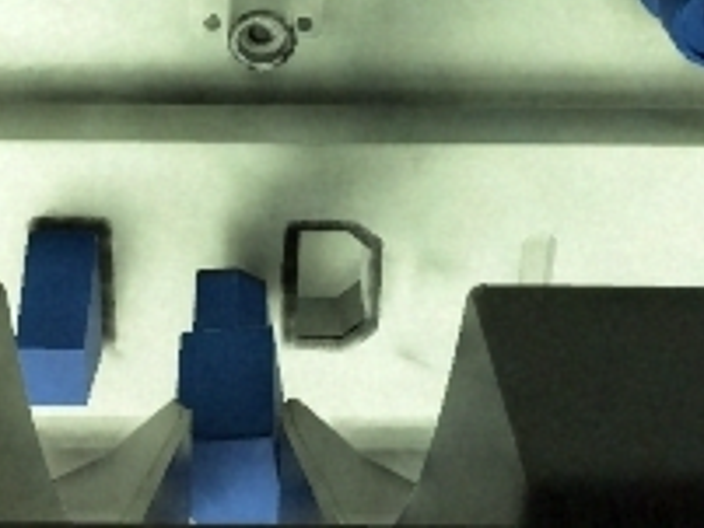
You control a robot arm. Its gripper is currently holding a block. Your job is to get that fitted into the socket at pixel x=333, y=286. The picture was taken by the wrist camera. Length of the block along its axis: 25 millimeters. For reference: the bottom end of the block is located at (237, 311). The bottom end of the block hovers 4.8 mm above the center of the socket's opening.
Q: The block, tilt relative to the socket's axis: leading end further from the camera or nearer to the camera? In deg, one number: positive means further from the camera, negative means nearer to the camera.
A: -10
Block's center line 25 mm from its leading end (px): (233, 489)
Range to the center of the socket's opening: 17.9 cm
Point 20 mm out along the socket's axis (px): (345, 399)
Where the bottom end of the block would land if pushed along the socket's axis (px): (237, 287)
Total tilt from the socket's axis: 10 degrees
